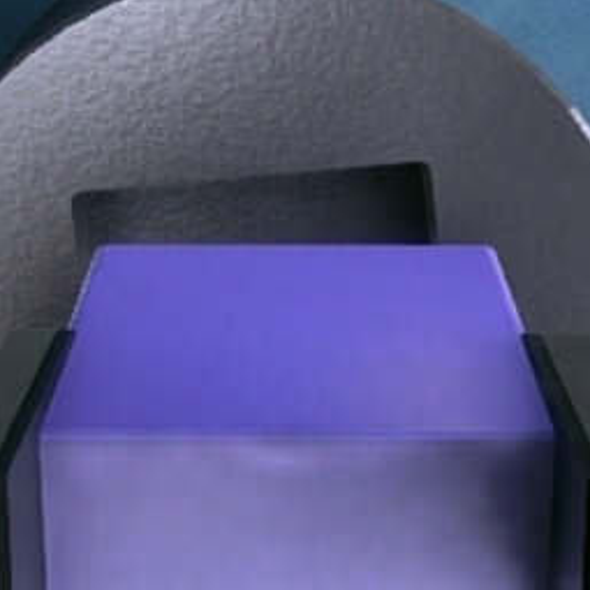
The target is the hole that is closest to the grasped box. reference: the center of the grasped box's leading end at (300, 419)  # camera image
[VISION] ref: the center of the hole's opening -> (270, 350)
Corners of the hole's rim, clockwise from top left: (69, 192), (436, 157), (466, 504), (109, 536)
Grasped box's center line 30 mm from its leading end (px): (301, 547)
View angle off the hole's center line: 15.5°
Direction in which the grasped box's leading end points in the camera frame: [0.01, -0.28, 0.96]
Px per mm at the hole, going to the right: 6.8
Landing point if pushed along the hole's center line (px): (300, 373)
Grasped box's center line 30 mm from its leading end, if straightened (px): (300, 506)
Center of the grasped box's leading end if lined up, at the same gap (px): (267, 393)

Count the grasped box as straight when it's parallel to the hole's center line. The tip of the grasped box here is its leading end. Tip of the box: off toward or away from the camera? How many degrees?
Toward, 9.5°

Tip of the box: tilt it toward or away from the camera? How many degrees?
Away, 9.5°

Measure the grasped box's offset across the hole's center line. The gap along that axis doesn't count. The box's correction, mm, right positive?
-4.5 mm

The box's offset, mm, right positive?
4.5 mm

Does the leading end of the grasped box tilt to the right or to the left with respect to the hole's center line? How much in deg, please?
Left, 0.5°

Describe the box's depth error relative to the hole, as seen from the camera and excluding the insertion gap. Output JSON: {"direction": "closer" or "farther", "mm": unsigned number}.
{"direction": "farther", "mm": 3.3}

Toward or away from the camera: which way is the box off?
Away from the camera

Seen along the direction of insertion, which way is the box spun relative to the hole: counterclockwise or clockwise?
It's spun clockwise.
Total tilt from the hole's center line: 9.6°
